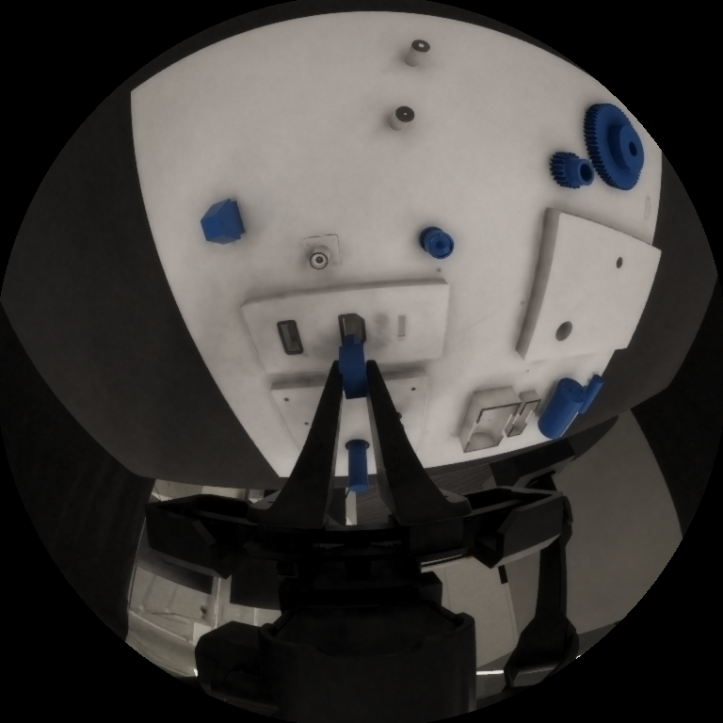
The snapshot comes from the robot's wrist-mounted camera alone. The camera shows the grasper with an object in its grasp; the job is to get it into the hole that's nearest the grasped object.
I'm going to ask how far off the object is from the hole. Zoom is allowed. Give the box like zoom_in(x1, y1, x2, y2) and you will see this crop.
zoom_in(300, 300, 420, 420)
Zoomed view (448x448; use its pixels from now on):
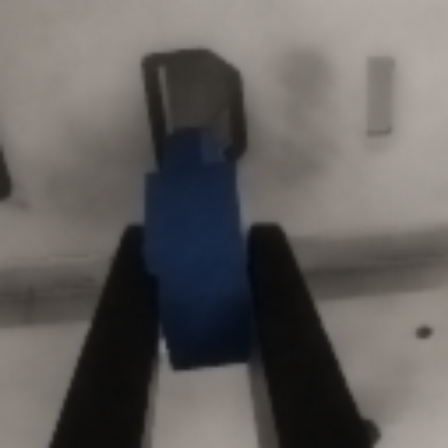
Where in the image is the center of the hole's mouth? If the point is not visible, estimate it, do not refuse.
(197, 116)
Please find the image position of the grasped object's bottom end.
(199, 181)
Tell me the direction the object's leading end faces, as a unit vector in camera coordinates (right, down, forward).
[-0.05, -0.63, 0.78]
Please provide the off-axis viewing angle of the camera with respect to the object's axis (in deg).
36°
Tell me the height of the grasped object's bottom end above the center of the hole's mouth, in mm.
9 mm
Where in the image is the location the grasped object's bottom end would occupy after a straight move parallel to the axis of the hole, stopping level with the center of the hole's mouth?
(198, 148)
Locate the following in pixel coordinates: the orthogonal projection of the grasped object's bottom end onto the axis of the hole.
(197, 148)
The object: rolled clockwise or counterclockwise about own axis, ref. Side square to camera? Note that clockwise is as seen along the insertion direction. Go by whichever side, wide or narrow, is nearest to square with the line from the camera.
counterclockwise
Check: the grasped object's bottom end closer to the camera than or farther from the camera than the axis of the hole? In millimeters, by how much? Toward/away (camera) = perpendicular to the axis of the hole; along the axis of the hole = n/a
farther, 6 mm
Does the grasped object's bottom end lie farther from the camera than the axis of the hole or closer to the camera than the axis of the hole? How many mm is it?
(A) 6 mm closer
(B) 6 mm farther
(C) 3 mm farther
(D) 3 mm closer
B
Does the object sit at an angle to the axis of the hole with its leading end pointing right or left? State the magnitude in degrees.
left, 1°
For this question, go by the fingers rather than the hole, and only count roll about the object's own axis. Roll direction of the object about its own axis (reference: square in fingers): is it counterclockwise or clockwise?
counterclockwise
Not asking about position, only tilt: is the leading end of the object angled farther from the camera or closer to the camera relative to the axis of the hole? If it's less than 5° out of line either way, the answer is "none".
none
